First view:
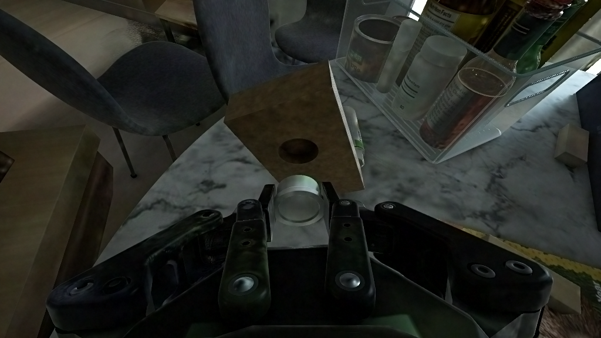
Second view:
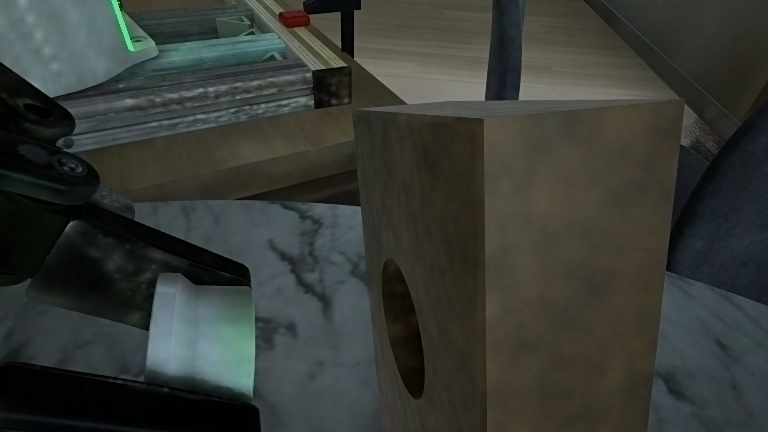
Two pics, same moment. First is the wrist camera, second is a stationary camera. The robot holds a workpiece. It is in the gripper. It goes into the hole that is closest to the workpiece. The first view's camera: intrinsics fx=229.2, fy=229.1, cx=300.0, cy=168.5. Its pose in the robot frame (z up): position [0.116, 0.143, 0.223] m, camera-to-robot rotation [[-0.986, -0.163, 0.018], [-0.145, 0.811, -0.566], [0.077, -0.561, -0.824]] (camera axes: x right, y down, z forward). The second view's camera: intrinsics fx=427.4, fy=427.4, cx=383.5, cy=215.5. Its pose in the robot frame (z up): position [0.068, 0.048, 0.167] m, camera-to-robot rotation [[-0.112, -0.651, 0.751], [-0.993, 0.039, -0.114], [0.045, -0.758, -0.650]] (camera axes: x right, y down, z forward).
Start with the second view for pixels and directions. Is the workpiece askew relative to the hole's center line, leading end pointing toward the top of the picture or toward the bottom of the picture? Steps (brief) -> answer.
Leading end at x=245, y=357
10 mm back along its center line: x=192, y=360
If it were straight, that would be at x=193, y=368
The difference has a component of 7.8 px toward the top of the picture
At about 5.25 px/mm, that's 7.8 / 5.25 = 1.5 mm
Its back end leans asin(1.5 / 10) = 9° that way, so its leading end points toward the bottom of the picture
Answer: down

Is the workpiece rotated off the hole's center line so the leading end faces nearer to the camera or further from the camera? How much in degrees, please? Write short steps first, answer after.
If it were straight, the workpiece would be seen about 97° from end-on
It's seen about 83° from end-on
Its back end leans 97 - 83 = 14° nearer to the camera, so its leading end points further from the camera
Answer: 14° further

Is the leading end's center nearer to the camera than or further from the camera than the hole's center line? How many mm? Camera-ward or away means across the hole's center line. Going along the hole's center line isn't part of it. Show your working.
The second view: leading end at x=245, y=357, hole at x=400, y=326
The first view: leading end at x=298, y=190, hole at x=298, y=152
Let g be the gap along the axis, d the offset away from the second view's camera, and s the offset downward in the second view
s ≈ -0.3 mm
In the second view it looks 32.4 mm out along the axis: 0.97 g + 0.22 d = 32.4
In the first view it looks -0.5 mm across the axis (right is positive): -0.61 d + 0.79 s = -0.5
Solving: g = 33.3 mm, d = 0.4 mm
Answer: 0.4 mm further
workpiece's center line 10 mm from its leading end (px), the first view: x=298, y=201
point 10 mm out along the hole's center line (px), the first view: x=298, y=162
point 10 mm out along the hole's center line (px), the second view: x=356, y=335
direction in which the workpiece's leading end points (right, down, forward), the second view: [0.91, 0.07, 0.40]
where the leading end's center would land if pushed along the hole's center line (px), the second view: x=399, y=325
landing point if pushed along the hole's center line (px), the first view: x=297, y=152

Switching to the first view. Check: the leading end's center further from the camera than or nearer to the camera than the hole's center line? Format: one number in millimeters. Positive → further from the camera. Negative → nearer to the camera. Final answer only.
0.1
